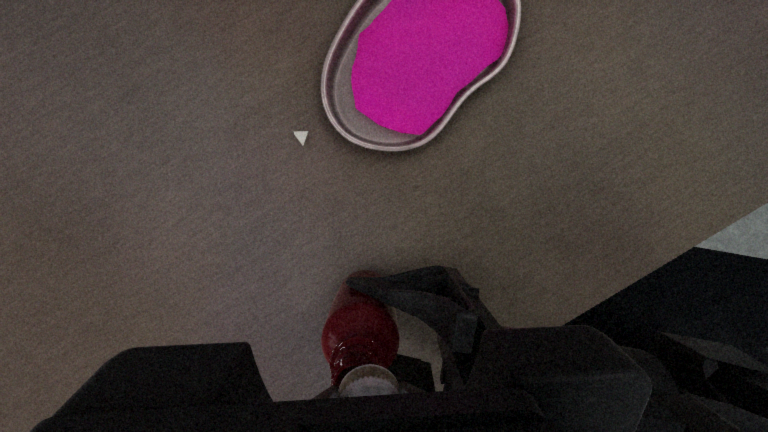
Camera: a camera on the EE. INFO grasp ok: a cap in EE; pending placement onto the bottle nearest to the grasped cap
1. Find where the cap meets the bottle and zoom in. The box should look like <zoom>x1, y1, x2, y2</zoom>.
<zoom>290, 302, 420, 432</zoom>
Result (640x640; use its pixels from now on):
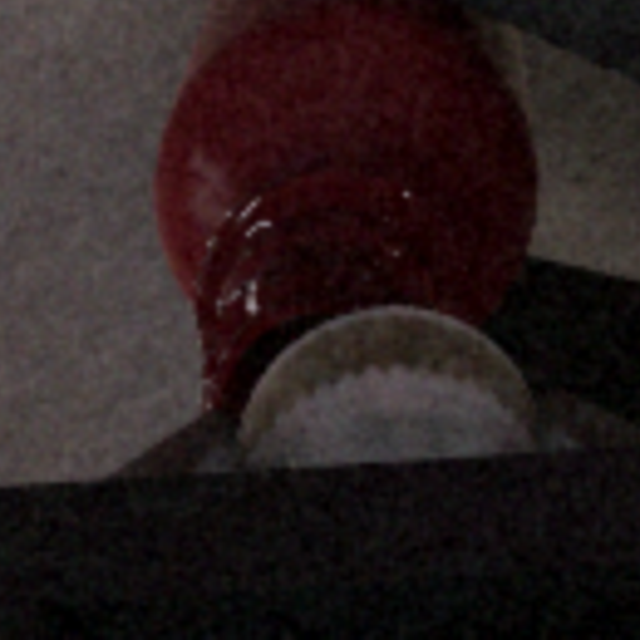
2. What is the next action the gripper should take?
Swing the cap's back end 3° left, pivoting on its leading end. Move the cap 7.0 mm left and 3.8 mm away from the camera. Then guide it straight on.
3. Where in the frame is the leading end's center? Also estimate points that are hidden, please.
[389, 453]
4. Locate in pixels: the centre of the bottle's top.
[323, 409]
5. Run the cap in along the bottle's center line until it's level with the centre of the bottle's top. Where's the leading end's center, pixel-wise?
[391, 379]
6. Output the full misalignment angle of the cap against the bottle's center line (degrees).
4°
